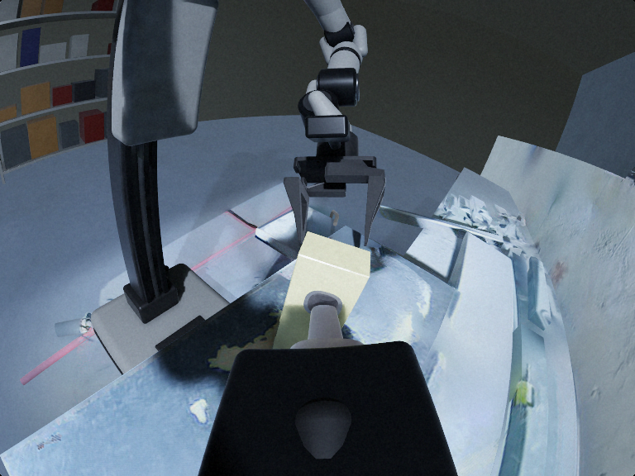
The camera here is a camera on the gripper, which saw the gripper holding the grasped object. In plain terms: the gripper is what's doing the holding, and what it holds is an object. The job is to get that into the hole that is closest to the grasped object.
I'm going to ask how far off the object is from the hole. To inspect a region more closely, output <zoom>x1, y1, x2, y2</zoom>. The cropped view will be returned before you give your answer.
<zoom>270, 240, 370, 340</zoom>
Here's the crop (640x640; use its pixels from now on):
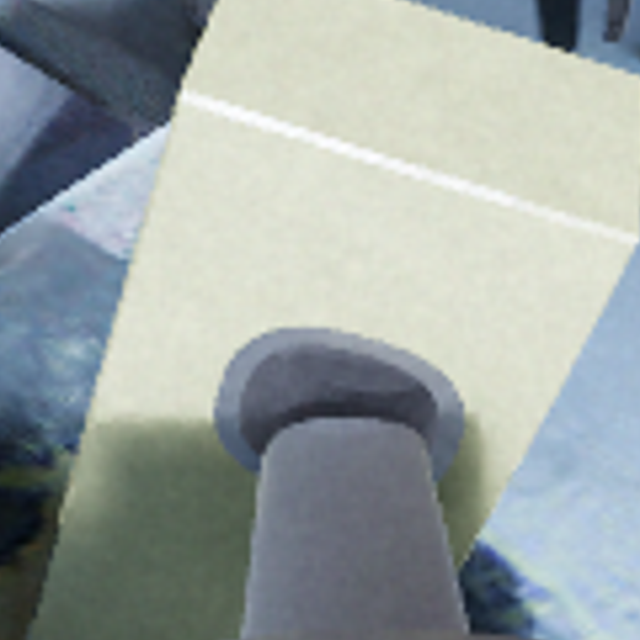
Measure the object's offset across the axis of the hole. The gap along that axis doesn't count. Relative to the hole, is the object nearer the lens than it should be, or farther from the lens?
Nearer
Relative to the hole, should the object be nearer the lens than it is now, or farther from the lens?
Farther
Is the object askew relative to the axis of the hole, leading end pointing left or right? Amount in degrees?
left, 14 deg
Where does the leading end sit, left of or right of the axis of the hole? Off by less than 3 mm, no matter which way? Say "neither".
neither
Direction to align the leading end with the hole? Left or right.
left
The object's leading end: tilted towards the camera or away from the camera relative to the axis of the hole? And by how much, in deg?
towards, 12 deg
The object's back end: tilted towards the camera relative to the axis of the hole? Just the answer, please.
no
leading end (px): (342, 458)
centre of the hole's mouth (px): (337, 420)
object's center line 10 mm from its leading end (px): (347, 545)
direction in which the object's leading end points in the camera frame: [-0.04, -0.71, 0.71]
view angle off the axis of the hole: 46 deg
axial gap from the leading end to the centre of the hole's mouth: 7.8 mm
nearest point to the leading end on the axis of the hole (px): (325, 473)
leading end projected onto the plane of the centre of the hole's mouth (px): (354, 404)
